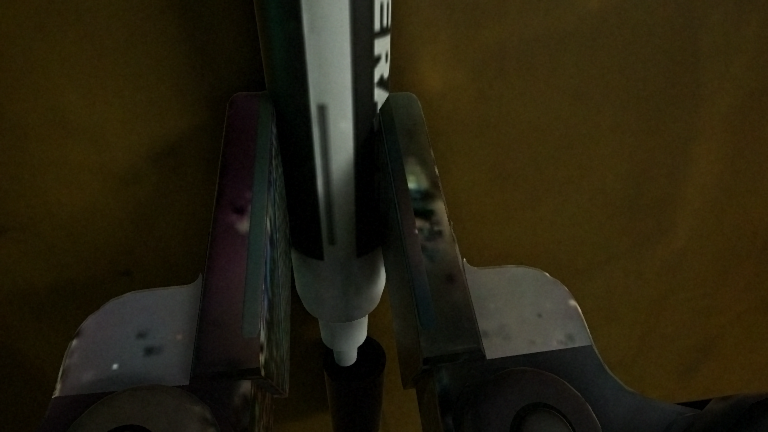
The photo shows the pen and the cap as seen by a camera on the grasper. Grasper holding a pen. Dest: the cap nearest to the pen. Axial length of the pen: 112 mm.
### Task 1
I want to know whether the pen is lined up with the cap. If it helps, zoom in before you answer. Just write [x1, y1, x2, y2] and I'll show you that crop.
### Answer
[270, 262, 440, 432]
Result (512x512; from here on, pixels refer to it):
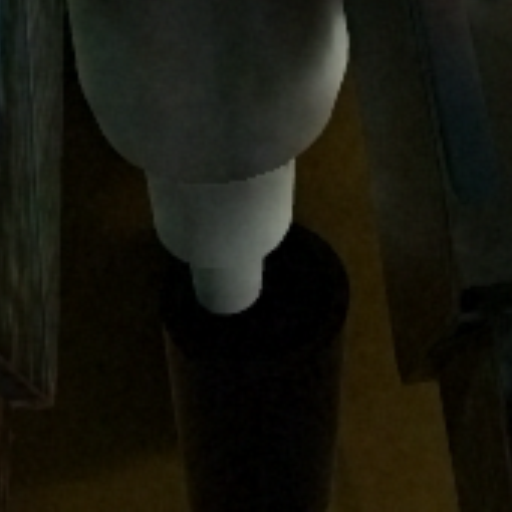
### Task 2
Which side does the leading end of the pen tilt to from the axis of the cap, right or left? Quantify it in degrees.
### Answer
1 degree right
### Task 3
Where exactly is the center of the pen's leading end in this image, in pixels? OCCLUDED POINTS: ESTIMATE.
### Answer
[228, 285]
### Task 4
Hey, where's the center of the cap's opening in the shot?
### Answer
[255, 292]
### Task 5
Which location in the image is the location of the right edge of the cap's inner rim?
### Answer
[332, 287]
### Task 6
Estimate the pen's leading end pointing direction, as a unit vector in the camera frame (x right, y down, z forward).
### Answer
[-0.02, 0.83, 0.56]
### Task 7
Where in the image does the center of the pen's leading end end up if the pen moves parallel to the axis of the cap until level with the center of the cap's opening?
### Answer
[228, 293]
